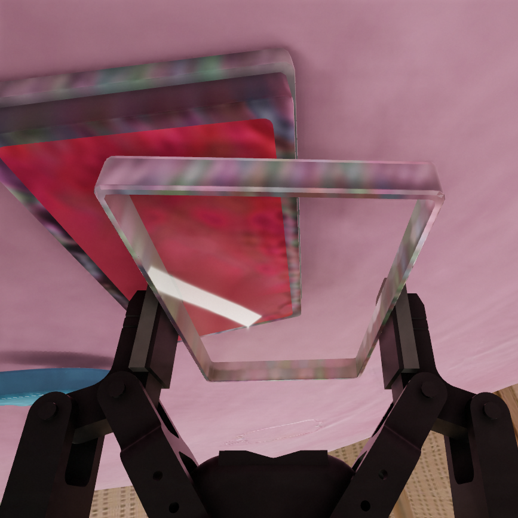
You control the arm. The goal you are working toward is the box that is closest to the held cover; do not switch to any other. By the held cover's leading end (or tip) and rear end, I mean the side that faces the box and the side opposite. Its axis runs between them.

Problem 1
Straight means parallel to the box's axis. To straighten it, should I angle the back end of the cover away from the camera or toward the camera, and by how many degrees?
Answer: Away from the camera, 2 degrees
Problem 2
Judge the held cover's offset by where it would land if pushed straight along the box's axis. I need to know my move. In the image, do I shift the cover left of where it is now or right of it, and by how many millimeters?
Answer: Left of it, 27.7 mm
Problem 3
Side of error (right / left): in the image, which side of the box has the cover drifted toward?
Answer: Right
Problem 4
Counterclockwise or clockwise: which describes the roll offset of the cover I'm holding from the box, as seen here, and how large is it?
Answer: Clockwise, 3°.
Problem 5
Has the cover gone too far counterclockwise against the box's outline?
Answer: No
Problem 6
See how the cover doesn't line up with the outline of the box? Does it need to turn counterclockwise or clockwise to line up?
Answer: counterclockwise
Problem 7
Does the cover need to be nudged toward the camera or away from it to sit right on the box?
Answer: Toward it
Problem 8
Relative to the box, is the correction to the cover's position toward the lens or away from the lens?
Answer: Toward the lens
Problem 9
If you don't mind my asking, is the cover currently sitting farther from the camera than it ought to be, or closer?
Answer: farther
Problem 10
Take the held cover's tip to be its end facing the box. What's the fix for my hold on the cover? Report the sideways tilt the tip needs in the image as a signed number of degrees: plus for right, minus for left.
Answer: -11°
